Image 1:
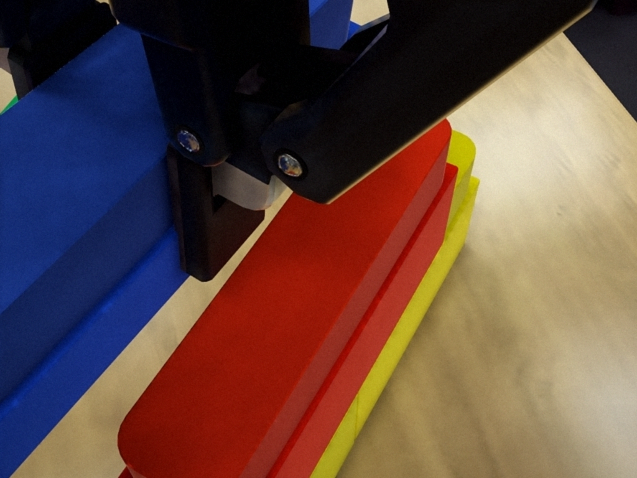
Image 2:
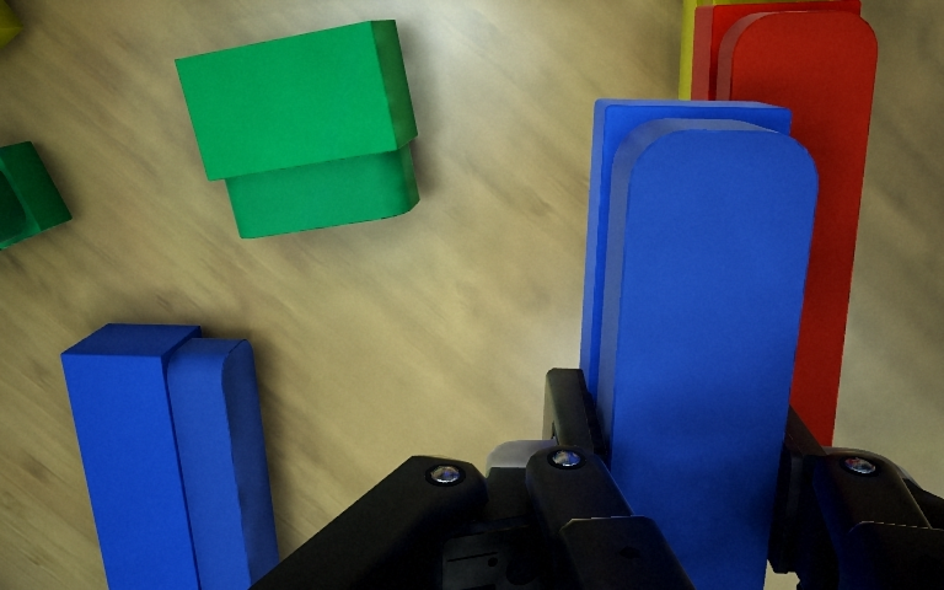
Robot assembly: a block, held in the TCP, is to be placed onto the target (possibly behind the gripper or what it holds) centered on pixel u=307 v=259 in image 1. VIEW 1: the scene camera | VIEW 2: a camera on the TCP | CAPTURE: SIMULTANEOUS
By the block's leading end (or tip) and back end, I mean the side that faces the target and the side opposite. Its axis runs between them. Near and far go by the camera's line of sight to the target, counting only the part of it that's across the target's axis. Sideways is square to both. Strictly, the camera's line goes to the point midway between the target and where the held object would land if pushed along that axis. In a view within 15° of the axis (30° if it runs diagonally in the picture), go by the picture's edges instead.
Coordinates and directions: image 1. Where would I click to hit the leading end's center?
(155, 216)
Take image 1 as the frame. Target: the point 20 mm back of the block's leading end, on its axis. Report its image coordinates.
(148, 156)
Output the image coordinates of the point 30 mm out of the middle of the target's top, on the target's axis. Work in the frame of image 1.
(304, 177)
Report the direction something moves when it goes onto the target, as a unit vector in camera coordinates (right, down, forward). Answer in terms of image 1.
[0.01, 0.59, 0.81]
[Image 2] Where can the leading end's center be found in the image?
(651, 407)
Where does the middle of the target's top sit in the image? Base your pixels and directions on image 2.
(781, 306)
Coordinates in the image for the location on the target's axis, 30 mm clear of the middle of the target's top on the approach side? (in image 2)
(815, 360)
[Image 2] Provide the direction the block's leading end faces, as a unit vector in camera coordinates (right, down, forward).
[0.04, -0.29, 0.96]
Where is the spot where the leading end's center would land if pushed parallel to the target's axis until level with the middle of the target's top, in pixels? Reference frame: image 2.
(646, 372)
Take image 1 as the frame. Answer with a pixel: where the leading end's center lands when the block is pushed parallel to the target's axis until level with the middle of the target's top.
(169, 262)
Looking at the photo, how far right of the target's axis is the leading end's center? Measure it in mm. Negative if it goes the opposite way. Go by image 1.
-33
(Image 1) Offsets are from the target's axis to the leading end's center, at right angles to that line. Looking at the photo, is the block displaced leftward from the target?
Yes
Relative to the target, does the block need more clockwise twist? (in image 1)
No.
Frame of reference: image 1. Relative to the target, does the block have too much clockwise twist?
Yes.
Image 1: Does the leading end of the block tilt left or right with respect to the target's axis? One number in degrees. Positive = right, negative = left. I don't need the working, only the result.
-6
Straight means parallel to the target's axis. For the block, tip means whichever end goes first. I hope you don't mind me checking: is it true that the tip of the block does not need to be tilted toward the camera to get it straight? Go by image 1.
No
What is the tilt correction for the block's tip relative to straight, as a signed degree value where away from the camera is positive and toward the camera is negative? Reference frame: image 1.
-2°
